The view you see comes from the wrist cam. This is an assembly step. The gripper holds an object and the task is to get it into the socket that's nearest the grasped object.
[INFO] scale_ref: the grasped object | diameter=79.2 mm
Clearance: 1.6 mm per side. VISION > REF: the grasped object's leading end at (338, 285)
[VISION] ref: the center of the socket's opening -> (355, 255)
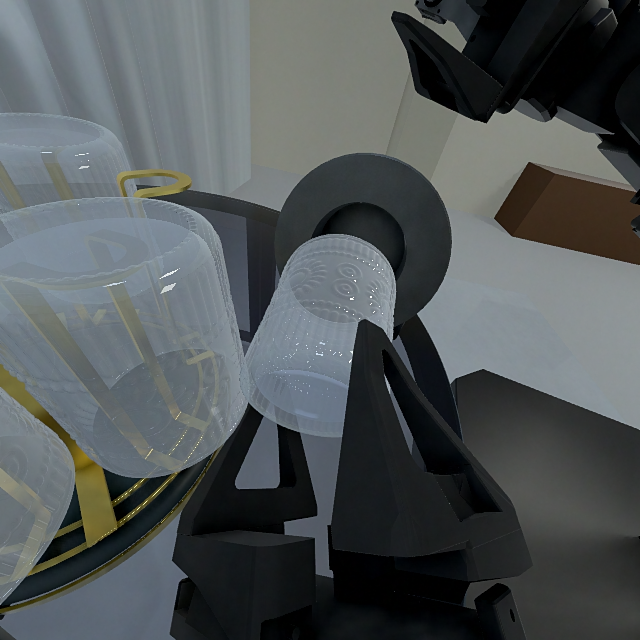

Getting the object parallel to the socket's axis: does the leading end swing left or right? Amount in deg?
2 deg right
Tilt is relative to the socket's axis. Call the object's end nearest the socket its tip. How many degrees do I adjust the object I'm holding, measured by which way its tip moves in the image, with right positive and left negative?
2°
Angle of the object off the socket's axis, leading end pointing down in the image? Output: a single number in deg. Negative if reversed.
-19
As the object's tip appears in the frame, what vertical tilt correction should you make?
Tip tilted down
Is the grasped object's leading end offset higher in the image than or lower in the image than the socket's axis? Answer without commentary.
lower
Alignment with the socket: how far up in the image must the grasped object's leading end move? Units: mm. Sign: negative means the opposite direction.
+14
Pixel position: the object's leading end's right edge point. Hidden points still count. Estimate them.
(394, 287)
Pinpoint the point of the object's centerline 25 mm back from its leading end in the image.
(333, 307)
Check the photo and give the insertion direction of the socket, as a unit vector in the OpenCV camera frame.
[0.24, -0.39, 0.89]
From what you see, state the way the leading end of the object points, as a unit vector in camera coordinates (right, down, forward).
[0.19, -0.68, 0.71]
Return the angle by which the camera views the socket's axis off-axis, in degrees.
12
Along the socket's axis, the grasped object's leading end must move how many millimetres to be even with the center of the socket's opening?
Can't tell exactly when looking along the axis: probably 33 to 57 mm. A look from the side would settle it.
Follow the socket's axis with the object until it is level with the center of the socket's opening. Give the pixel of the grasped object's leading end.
(348, 270)
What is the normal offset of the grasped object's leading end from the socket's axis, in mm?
15
